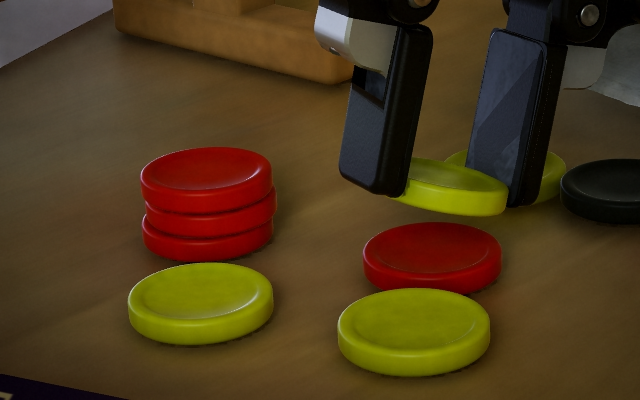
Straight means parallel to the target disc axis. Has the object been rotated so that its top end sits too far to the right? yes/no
yes
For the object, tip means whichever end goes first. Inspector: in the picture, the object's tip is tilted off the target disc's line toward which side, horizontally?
Left
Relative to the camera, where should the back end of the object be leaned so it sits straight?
Toward the camera
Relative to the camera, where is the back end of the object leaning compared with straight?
Away from the camera
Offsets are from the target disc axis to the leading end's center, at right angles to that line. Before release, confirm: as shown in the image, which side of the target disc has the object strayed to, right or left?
Right
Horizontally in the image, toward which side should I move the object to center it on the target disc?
The left.
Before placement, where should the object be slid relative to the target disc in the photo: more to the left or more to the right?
It should be slid more to the left.
